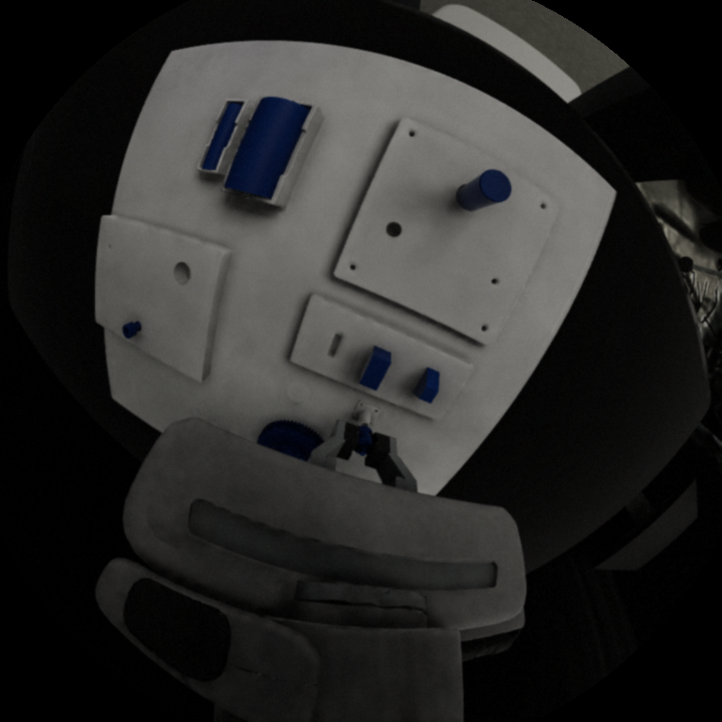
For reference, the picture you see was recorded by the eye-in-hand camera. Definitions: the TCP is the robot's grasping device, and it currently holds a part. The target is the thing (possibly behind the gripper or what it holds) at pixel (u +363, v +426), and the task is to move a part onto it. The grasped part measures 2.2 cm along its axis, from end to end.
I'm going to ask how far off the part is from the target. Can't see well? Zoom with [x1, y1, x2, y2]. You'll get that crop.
[310, 390, 410, 490]
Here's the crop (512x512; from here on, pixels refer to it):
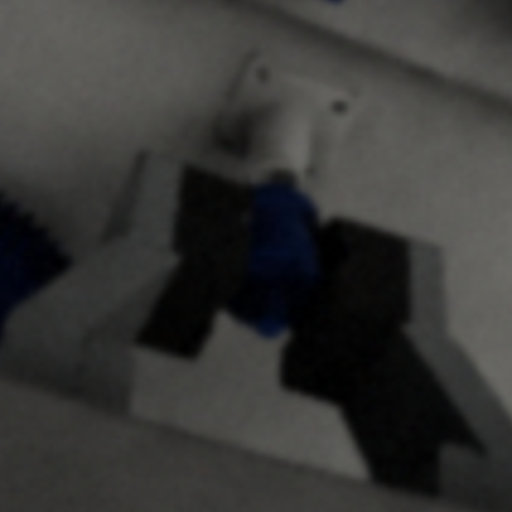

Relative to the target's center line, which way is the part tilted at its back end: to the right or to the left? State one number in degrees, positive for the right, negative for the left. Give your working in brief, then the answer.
Leading end at (268, 223)
20 mm back along its center line: (270, 320)
If it were straight, that would be at (252, 328)
The difference has a component of 16.0 px to the right
At about 8.45 px/mm, that's 16.0 / 8.45 = 1.9 mm
Its back end leans asin(1.9 / 20) = 5° that way, so its leading end points to the left
=> +5

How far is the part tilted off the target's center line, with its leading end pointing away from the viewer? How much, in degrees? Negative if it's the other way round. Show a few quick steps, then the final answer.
If it were straight, the part would be seen about 40° from end-on
It's seen about 36° from end-on
Its back end leans 40 - 36 = 4° toward the viewer, so its leading end points away from the viewer
=> +4

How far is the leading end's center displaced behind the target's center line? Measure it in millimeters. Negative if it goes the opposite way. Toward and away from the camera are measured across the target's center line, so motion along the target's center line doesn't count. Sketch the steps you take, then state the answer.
Leading end at (268, 223), target at (274, 185)
Gap along the axis ≈ 10.8 mm
Pushed straight on, it lands at (275, 173)
Its miss has a component of 11.9 px toward the viewer
Scale that way ≈ 5.72 px/mm
Offset = 11.9 / 5.72 = 2.1 mm
=> -2.1
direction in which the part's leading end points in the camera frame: [-0.01, -0.35, 0.94]
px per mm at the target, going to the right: 7.3
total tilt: 7°
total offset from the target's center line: 2.1 mm
